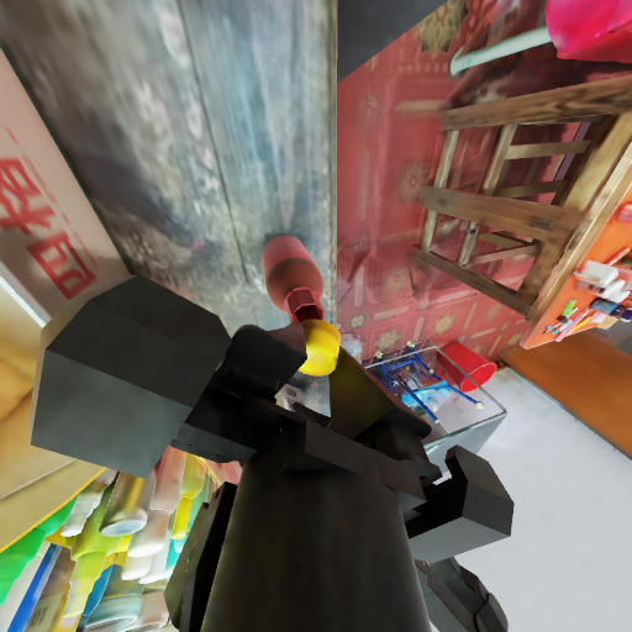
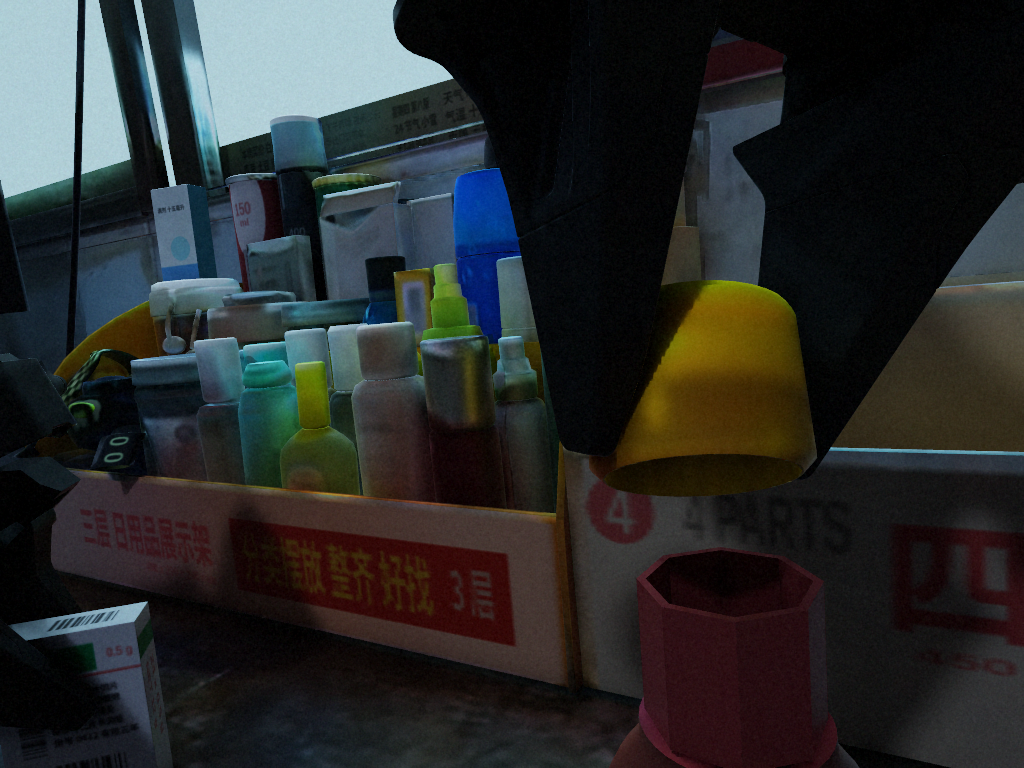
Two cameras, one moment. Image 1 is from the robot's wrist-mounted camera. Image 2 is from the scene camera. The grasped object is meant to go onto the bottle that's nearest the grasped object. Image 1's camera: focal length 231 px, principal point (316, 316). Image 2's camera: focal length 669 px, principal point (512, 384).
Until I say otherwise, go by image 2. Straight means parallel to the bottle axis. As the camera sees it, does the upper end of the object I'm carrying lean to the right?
No

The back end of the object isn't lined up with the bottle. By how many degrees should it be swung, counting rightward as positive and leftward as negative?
+2.5°

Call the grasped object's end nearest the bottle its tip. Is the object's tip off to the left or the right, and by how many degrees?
The right, 2.5°

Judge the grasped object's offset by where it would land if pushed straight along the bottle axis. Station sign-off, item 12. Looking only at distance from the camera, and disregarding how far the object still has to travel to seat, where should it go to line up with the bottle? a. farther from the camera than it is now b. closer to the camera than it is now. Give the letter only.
a

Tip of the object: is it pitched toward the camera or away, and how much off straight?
Toward, 27.5°

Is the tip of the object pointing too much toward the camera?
Yes

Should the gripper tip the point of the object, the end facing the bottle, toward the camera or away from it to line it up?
Away from it

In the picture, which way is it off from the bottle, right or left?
left
